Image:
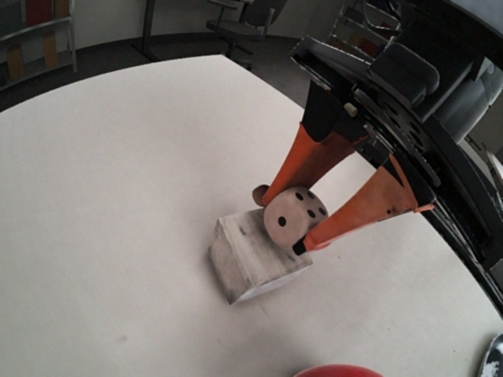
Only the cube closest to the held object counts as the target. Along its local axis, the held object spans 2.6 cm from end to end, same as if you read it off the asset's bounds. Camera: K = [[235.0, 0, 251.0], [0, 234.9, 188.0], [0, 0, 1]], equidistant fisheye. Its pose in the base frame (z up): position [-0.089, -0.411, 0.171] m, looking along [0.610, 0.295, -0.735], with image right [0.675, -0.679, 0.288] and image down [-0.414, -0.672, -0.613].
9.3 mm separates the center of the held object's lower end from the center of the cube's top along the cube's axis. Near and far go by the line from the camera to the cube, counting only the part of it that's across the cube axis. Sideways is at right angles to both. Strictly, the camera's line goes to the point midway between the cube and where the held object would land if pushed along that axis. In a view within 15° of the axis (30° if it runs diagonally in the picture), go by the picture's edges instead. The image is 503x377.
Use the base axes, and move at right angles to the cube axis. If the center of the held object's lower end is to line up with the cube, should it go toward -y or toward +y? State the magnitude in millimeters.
+y, 3 mm
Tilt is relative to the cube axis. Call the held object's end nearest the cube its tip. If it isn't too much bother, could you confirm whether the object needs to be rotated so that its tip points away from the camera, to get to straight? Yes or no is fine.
Yes
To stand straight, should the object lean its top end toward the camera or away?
toward
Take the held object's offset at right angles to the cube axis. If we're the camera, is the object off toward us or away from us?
away from us
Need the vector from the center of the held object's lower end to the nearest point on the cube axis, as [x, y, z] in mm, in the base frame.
[-7.3, 2.6, 0.0]
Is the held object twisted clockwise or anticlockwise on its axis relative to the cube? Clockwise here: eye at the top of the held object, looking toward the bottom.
anticlockwise
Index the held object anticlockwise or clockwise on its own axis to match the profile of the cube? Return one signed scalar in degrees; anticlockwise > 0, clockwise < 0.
-5
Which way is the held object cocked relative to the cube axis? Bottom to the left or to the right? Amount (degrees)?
left, 6°
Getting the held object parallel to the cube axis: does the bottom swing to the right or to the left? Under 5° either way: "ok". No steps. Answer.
right
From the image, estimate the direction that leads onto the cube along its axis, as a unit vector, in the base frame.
[0.00, 0.00, -1.00]
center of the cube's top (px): [267, 241]
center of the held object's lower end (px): [283, 231]
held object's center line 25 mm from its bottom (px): [309, 205]
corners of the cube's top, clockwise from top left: [217, 216], [281, 203], [314, 263], [248, 290]
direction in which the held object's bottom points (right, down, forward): [-0.51, 0.66, 0.56]
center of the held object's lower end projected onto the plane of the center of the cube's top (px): [277, 238]
